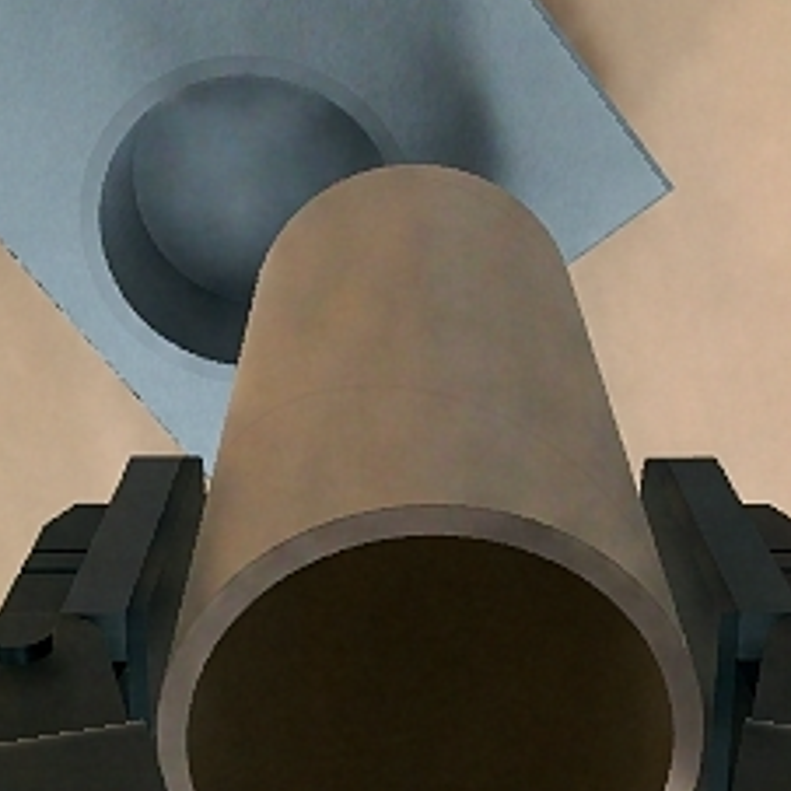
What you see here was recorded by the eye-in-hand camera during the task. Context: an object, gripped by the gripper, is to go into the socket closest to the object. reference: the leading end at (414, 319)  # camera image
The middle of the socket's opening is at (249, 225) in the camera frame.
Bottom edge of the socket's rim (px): (254, 366)
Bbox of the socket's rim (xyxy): [99, 75, 399, 366]
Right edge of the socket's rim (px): (399, 224)
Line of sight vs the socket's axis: 15°
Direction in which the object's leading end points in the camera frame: [-0.02, -0.37, 0.93]
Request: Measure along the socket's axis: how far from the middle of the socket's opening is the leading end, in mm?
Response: Unclear from nearly end-on: probably 14 to 39 mm. A look from the side would help.
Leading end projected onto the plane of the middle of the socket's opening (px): (412, 264)
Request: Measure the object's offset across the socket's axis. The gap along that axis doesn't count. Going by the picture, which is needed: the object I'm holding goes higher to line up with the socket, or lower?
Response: higher
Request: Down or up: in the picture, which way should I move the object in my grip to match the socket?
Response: up
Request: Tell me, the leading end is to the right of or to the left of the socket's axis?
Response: Right
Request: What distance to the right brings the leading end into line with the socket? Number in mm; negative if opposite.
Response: -25.2
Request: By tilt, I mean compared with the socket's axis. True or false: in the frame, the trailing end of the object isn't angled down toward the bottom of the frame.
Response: False
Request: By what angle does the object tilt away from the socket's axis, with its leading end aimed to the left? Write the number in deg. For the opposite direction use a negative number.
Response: 0
